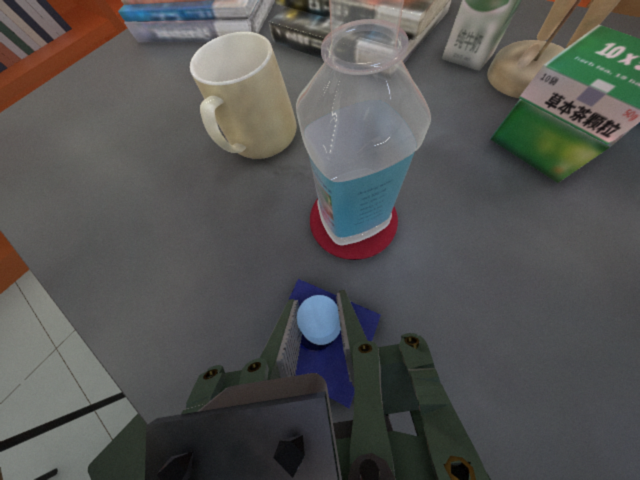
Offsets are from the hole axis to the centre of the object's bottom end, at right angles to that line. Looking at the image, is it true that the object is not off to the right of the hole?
No
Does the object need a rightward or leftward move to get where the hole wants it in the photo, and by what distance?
Leftward, 6.4 mm
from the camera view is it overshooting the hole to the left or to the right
to the right
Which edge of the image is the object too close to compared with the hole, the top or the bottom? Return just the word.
top
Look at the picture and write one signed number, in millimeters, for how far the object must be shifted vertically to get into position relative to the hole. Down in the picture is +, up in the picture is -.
+2.4 mm
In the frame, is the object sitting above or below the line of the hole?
Above
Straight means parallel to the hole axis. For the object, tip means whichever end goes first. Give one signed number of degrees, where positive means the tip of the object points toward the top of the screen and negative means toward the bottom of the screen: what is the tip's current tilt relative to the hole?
-14
